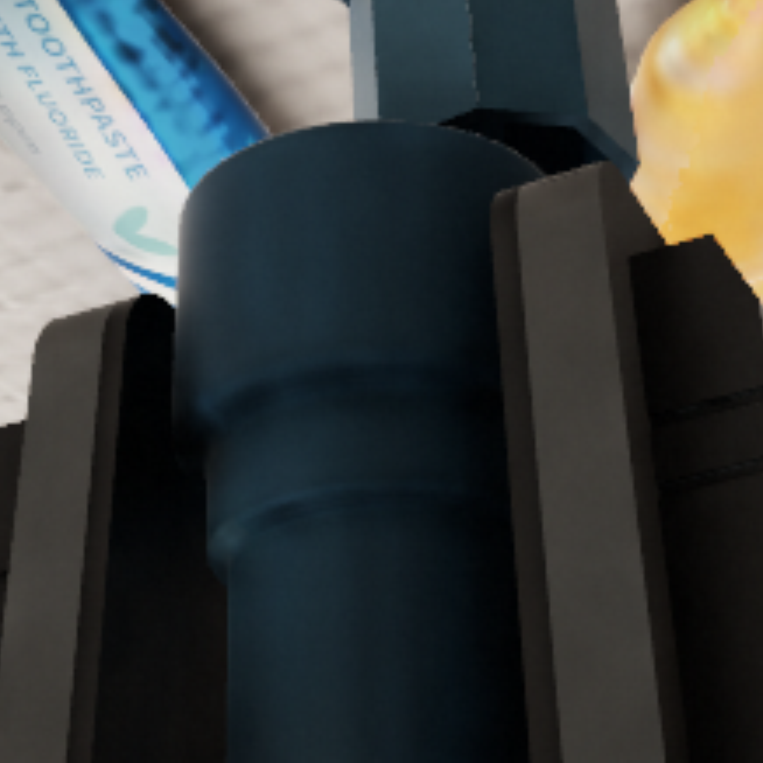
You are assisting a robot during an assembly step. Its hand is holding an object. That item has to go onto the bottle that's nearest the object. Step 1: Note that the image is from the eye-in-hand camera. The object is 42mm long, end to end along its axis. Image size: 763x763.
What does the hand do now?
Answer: Shift the object 8.4 mm right and 3.3 mm away from the camera. Then guide it straight on.
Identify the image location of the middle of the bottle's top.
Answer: (497, 186)
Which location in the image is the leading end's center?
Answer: (371, 216)
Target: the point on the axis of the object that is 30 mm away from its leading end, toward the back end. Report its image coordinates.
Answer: (399, 664)
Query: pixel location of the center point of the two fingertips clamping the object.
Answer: (382, 404)
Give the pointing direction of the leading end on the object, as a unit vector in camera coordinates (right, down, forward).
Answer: [-0.06, -0.83, 0.56]
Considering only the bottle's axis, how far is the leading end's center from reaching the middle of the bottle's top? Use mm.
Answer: 3.8 mm
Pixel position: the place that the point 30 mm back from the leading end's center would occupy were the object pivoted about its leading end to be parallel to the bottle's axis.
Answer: (389, 666)
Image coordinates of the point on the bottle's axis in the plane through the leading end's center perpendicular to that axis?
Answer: (501, 235)
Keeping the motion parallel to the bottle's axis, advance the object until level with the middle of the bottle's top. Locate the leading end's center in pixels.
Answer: (369, 166)
